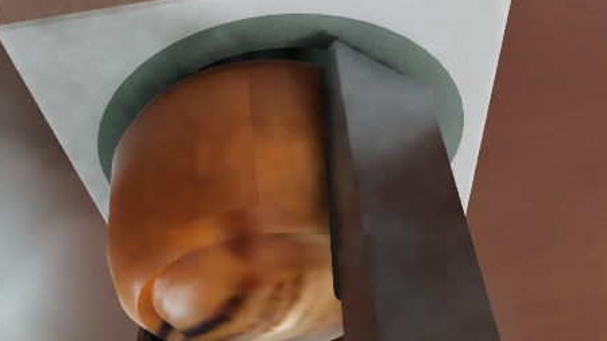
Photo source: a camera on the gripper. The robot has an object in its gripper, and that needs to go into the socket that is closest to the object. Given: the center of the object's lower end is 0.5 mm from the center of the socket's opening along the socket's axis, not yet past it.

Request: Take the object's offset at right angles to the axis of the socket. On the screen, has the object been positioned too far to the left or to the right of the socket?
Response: It has been positioned too far to the left.
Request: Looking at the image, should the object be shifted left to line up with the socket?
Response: No
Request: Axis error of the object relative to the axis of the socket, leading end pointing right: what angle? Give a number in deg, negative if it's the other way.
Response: -1
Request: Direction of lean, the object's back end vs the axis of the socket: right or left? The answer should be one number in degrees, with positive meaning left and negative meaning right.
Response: -1
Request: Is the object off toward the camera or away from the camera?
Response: toward the camera
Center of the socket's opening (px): (279, 156)
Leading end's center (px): (258, 157)
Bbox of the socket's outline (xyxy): [134, 47, 426, 233]
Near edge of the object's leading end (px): (247, 57)
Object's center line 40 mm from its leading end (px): (272, 311)
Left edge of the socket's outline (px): (137, 169)
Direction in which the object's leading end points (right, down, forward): [-0.05, -0.80, 0.59]
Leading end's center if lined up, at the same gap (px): (279, 158)
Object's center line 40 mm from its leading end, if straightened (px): (270, 311)
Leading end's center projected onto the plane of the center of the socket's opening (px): (258, 156)
